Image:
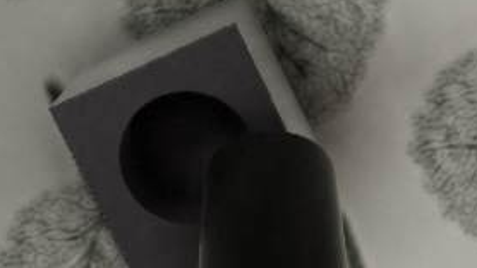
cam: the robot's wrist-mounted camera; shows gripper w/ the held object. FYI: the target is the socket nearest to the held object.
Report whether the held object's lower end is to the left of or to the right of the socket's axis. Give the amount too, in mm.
right, 13.4 mm

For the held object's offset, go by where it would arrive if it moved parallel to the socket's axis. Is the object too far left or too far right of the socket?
right

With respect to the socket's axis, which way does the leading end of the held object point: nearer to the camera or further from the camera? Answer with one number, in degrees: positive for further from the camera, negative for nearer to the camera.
-23

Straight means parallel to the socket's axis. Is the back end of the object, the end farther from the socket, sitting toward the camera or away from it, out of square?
Away from it
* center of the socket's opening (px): (187,158)
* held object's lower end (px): (270,180)
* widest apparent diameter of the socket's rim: 137 px
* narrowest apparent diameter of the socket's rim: 131 px
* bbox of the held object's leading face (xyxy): [203, 129, 336, 228]
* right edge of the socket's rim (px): (254,170)
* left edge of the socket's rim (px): (119,145)
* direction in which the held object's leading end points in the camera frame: [0.01, -0.51, 0.86]
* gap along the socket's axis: 6.0 mm
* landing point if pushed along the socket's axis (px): (270,167)
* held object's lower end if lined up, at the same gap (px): (182,171)
